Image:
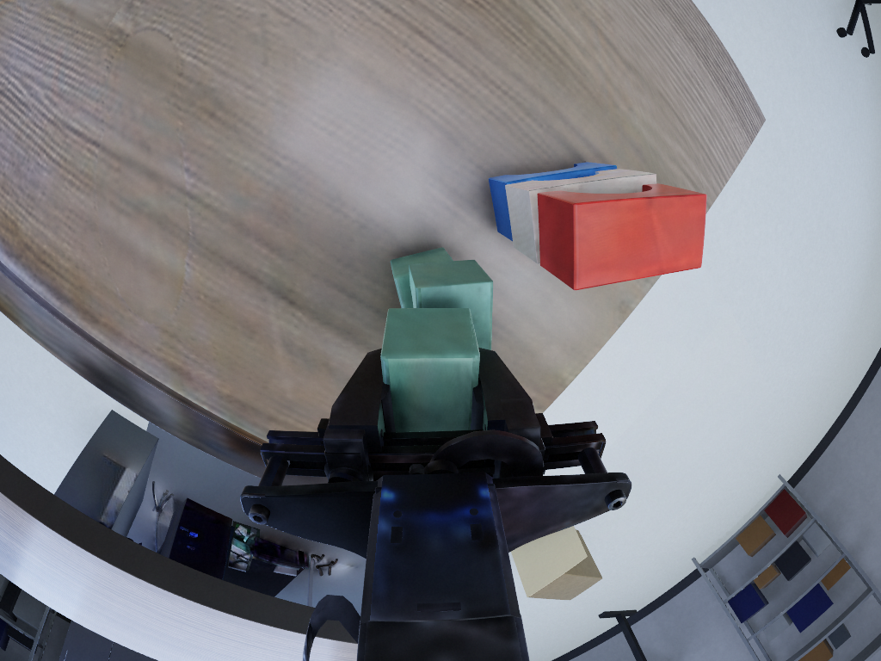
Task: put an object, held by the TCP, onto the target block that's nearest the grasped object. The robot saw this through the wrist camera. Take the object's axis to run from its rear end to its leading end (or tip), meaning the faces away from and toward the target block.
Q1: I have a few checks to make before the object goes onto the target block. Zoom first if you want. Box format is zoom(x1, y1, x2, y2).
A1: zoom(250, 230, 540, 520)
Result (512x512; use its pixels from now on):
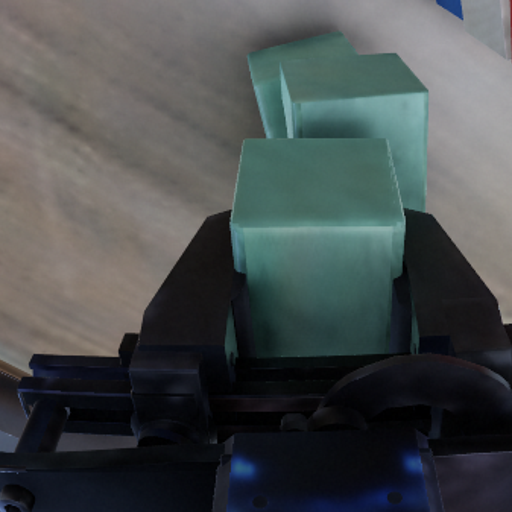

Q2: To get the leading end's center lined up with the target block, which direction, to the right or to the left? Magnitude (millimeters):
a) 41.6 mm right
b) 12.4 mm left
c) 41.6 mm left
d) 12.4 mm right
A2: d

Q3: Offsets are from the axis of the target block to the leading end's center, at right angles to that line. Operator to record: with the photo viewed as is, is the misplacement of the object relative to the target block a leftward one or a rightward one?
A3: Leftward

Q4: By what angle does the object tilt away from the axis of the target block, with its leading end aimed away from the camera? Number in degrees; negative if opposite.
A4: -3

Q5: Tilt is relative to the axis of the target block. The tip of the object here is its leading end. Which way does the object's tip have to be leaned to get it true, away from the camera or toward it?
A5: Away
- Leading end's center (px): (317, 257)
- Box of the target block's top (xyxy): [292, 91, 430, 329]

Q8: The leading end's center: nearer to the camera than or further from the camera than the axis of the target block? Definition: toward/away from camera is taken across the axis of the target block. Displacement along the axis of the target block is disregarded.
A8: Further

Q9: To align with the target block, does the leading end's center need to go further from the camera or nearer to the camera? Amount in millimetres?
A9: 1.3 mm nearer
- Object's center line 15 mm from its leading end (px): (320, 302)
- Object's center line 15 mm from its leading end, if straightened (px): (328, 297)
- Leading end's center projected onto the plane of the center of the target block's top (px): (313, 241)

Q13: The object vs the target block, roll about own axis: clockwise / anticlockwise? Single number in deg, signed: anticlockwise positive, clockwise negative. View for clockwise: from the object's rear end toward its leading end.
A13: -1
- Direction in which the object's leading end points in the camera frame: [-0.06, -0.52, 0.85]
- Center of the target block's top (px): (363, 220)

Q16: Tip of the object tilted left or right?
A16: Right

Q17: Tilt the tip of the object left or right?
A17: Left
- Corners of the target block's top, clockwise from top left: (292, 102), (430, 91), (420, 314), (305, 329)
